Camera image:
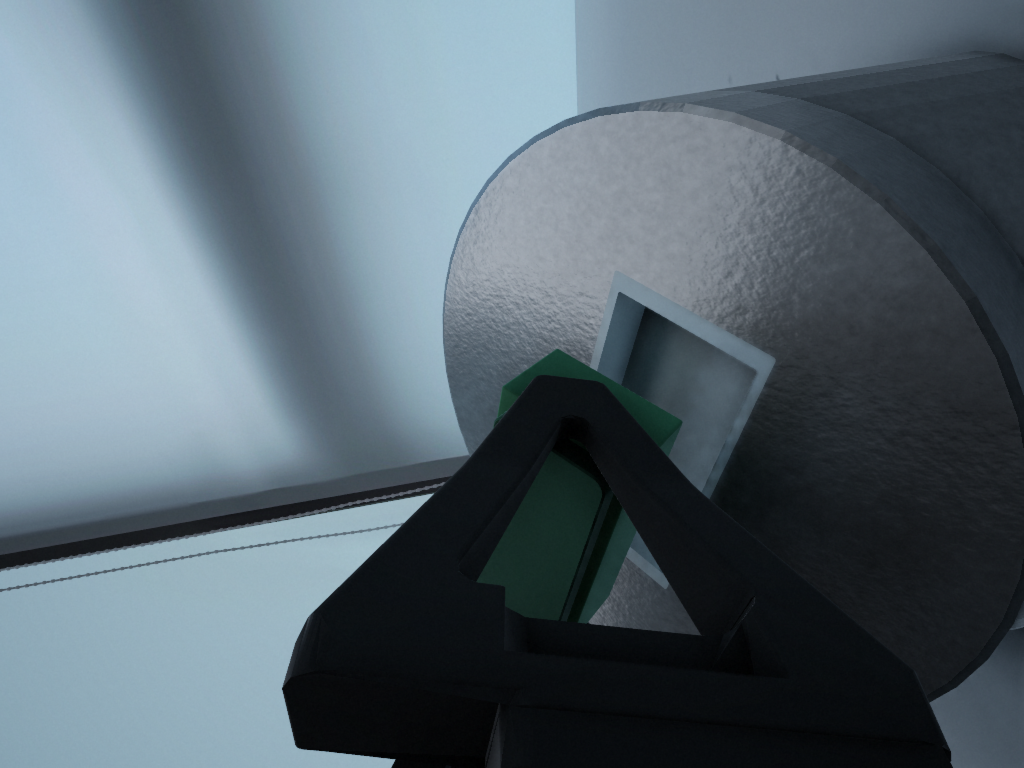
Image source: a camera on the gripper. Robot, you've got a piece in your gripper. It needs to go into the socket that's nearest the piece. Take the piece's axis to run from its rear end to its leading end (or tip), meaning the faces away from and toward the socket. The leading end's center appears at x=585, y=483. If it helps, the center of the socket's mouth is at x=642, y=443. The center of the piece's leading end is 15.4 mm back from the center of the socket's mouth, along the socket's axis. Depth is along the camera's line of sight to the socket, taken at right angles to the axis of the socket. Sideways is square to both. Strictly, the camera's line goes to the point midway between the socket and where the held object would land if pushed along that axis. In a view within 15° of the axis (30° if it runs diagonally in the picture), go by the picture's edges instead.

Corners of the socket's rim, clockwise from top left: x=618, y=290, x=757, y=370, x=663, y=574, x=563, y=492
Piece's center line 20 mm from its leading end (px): x=535, y=531
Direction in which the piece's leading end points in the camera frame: [0.62, -0.43, 0.66]
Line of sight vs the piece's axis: 50°
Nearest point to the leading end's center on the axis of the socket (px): x=603, y=470
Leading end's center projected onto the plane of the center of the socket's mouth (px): x=623, y=455
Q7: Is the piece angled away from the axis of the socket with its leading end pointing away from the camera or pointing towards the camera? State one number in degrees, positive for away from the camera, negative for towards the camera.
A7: +2
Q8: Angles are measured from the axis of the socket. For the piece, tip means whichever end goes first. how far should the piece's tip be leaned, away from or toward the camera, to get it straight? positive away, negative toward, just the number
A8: -2°
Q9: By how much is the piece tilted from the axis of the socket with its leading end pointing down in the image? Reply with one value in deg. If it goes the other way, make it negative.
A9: -7
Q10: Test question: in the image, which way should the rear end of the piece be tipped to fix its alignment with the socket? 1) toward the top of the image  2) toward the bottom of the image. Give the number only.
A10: 1
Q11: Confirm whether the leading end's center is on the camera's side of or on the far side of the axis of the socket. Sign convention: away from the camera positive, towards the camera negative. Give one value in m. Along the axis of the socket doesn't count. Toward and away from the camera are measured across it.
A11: +0.0083
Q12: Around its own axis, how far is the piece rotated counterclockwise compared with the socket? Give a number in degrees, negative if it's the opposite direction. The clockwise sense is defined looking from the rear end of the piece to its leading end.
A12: -1
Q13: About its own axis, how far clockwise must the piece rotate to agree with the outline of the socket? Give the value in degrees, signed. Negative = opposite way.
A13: -1
